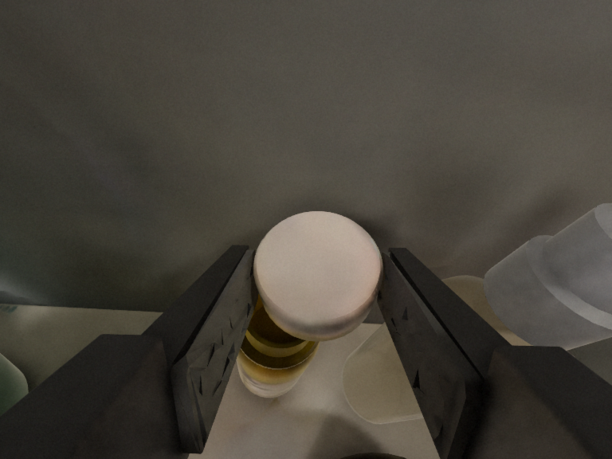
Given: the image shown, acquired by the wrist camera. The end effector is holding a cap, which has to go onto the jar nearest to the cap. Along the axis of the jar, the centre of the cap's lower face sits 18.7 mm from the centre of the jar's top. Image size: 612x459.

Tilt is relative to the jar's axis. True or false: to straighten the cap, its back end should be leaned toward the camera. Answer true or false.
false
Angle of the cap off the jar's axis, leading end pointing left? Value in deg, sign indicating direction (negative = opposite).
-9
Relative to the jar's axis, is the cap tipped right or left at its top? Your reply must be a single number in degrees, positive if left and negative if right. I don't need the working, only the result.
9
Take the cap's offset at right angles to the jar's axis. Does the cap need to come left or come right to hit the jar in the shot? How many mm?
Left, 8 mm
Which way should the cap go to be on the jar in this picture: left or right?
left
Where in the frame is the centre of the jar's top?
[282, 306]
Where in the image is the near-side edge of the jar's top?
[268, 346]
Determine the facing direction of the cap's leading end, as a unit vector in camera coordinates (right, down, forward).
[0.02, 0.59, 0.81]
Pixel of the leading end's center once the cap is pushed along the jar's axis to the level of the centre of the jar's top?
[306, 309]
